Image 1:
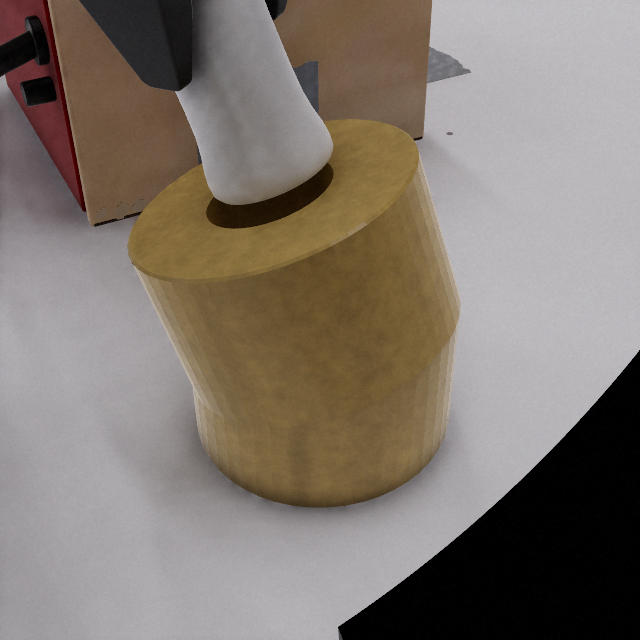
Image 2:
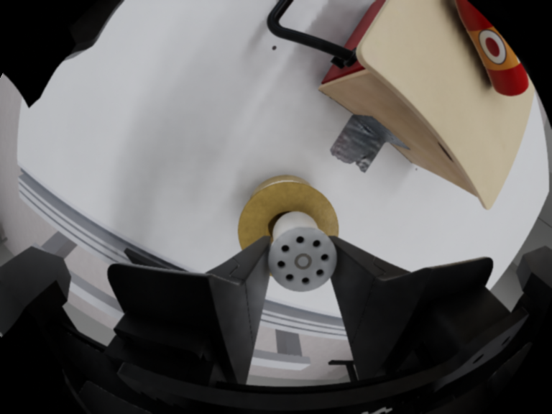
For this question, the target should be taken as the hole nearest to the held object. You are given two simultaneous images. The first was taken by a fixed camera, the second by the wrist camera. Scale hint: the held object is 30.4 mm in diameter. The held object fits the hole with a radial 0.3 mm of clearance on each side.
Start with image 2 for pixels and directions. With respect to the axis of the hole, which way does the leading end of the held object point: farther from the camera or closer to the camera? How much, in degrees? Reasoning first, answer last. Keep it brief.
If it were straight, the held object would be seen about 16° from end-on
It's seen about 13° from end-on
Its rear end leans 16 - 13 = 3° closer to the camera, so its leading end points farther from the camera
Final answer: farther, 3°
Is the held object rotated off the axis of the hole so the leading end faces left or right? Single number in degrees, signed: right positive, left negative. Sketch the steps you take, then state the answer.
Leading end at (295, 233)
50 mm back along its center line: (302, 257)
If it were straight, that would be at (303, 263)
The difference has a component of 0.1 px right
At about 2.25 px/mm, that's 0.1 / 2.25 = 0.0 mm
Its rear end leans asin(0.0 / 50) = 0° that way
Final answer: 0
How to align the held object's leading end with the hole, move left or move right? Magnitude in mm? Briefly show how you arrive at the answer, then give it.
Leading end at (295, 233), hole at (288, 233)
Gap along the axis ≈ 2.4 mm
Pushed straight in, it lands at (295, 232)
Its miss has a component of 6.6 px right
Scale that way ≈ 1.46 px/mm
Offset = 6.6 / 1.46 = 4.5 mm
Final answer: left, 4.5 mm
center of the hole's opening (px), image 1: (269, 191)
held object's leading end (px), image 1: (274, 172)
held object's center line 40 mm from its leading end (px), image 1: (203, 9)
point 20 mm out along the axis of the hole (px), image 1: (239, 113)
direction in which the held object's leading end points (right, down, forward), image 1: [0.36, 0.79, 0.50]
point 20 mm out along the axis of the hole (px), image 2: (290, 242)
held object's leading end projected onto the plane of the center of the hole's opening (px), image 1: (277, 181)
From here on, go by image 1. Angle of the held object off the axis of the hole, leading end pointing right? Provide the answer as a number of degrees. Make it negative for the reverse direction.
3
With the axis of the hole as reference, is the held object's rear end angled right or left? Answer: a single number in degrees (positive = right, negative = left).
-3
